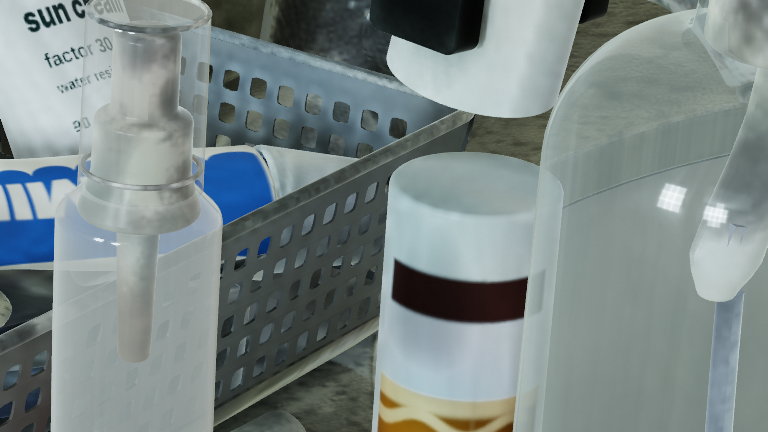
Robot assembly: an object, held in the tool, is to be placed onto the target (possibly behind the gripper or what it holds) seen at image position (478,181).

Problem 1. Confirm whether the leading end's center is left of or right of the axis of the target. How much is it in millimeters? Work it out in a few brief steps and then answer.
Leading end at [472, 77], target at [478, 181]
Gap along the axis ≈ 21.3 mm
Pushed straight on, it lands at [464, 179]
Its miss has a component of 14.1 px left
Scale that way ≈ 5.11 px/mm
Offset = 14.1 / 5.11 = 2.8 mm
So: left, 2.8 mm

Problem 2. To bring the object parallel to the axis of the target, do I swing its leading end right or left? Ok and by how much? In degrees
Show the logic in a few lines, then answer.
Leading end at [472, 77]
10 mm back along its center line: [484, 30]
If it were straight, that would be at [476, 28]
The difference has a component of 8.4 px right
At about 5.22 px/mm, that's 8.4 / 5.22 = 1.6 mm
Its top leans asin(1.6 / 10) = 9° that way, so its leading end points left
So: right, 9 degrees

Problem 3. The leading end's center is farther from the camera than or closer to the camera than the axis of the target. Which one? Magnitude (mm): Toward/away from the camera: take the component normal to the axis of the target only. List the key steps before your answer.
Leading end at [472, 77], target at [478, 181]
Gap along the axis ≈ 21.3 mm
Pushed straight on, it lands at [464, 179]
Its miss has a component of 0.8 px farther from the camera
Scale that way ≈ 1.86 px/mm
Offset = 0.8 / 1.86 = 0.4 mm
So: farther, 0.4 mm

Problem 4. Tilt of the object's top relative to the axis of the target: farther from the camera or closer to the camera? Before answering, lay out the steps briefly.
If it were straight, the object would be seen about 71° from end-on
It's seen about 68° from end-on
Its top leans 71 - 68 = 3° closer to the camera, so its leading end points farther from the camera
So: closer

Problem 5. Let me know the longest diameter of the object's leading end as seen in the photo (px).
176 px

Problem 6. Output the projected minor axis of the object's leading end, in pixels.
68 px
